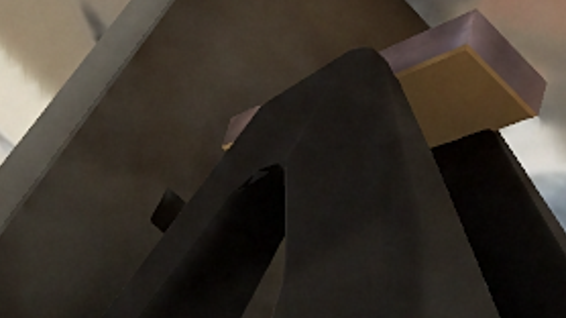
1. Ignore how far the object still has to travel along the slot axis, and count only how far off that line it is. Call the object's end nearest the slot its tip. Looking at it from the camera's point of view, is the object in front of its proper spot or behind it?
behind
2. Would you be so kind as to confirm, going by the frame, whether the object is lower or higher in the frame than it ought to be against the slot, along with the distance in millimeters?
Higher, 4.3 mm
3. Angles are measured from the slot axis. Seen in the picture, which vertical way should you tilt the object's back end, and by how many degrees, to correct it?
Up, 5°
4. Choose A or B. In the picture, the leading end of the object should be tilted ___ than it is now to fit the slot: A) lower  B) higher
A
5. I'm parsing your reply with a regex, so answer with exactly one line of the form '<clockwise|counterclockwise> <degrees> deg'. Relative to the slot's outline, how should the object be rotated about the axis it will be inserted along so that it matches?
clockwise 8 deg
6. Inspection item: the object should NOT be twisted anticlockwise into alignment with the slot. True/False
True
